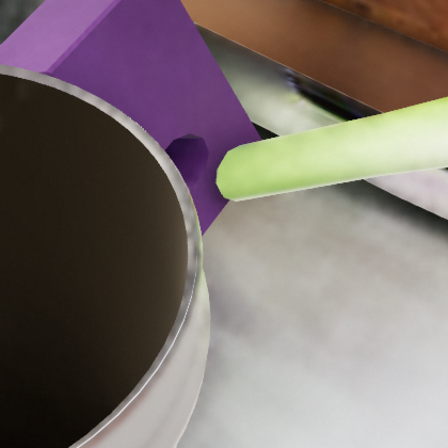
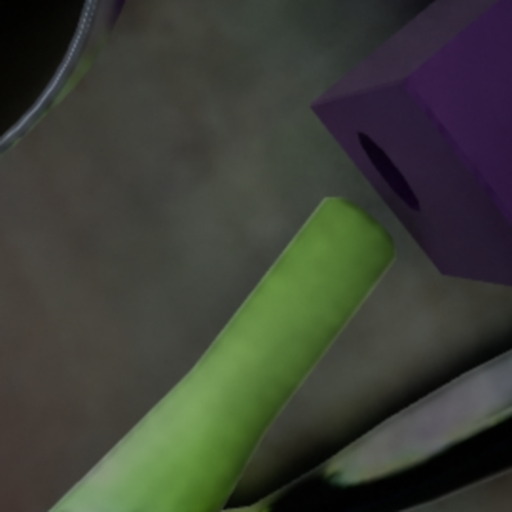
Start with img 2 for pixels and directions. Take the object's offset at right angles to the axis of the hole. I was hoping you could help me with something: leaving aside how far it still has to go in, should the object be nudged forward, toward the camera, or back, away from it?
forward
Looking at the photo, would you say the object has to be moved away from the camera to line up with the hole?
No
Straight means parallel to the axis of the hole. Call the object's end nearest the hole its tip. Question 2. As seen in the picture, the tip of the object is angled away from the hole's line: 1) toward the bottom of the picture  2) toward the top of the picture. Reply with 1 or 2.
2
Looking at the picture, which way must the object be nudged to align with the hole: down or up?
Up
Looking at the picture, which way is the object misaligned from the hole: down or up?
Down
